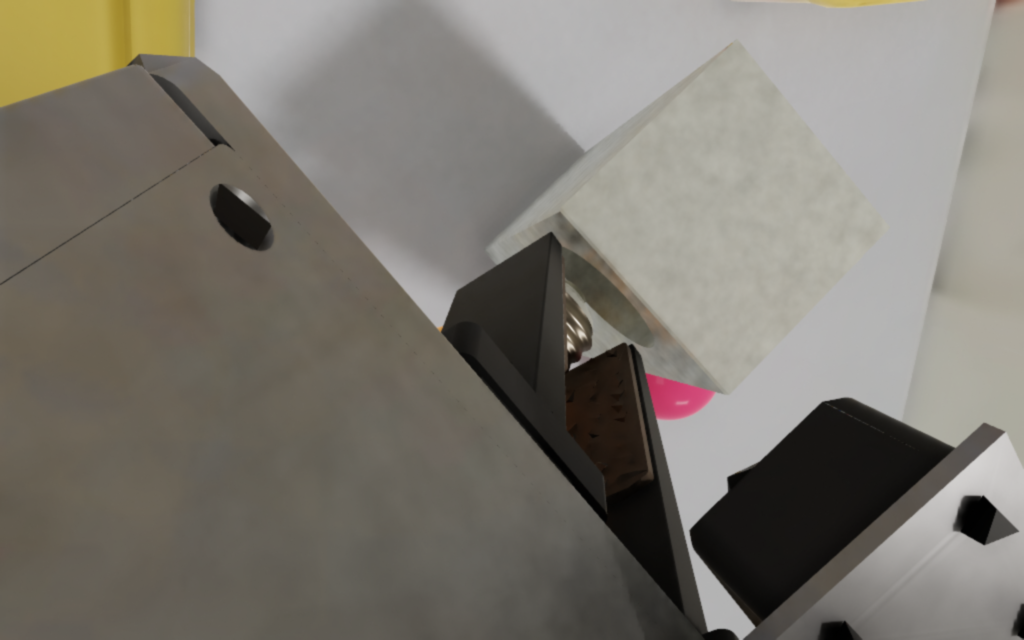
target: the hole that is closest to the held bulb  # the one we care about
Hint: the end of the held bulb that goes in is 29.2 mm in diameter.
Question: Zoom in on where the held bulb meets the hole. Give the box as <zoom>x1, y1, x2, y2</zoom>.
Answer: <zoom>500, 170, 730, 400</zoom>
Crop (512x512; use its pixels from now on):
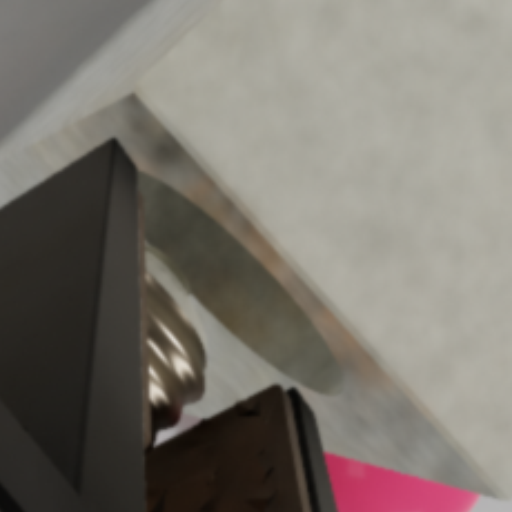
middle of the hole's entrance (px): [226, 283]
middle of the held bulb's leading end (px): [169, 266]
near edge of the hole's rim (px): [256, 258]
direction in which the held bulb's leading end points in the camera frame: [0.70, -0.68, 0.23]
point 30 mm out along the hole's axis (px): [28, 478]
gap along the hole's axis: 3.1 mm
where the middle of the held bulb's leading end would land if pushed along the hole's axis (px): [189, 246]
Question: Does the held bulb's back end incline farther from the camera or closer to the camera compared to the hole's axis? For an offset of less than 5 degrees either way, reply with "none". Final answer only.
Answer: closer
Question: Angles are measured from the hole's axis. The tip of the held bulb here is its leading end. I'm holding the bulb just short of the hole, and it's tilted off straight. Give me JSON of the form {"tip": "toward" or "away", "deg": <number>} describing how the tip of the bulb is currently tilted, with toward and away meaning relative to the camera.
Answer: {"tip": "away", "deg": 7}
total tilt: 7 degrees
